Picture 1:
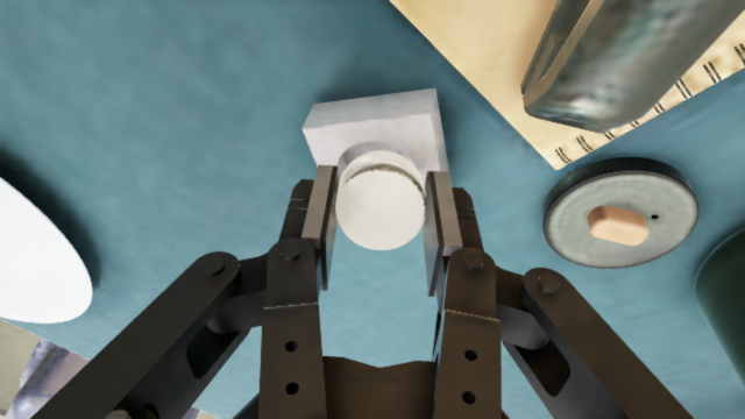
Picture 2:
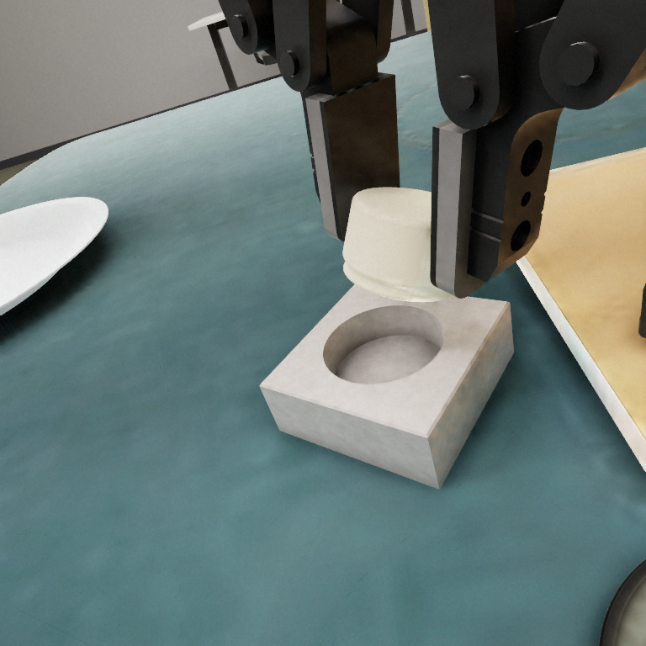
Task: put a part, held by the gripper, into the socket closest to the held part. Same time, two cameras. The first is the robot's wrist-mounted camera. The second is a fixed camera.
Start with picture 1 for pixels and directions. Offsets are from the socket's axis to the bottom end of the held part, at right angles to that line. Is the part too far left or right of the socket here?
right
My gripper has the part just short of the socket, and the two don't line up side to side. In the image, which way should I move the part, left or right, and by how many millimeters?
Left, 2.7 mm
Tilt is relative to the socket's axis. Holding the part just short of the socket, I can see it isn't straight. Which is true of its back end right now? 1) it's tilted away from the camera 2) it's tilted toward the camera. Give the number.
2
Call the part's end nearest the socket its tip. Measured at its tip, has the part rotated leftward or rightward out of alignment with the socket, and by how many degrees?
Leftward, 5.3°
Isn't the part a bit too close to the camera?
Yes
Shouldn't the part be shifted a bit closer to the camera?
No
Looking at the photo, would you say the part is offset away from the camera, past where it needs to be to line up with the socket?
No
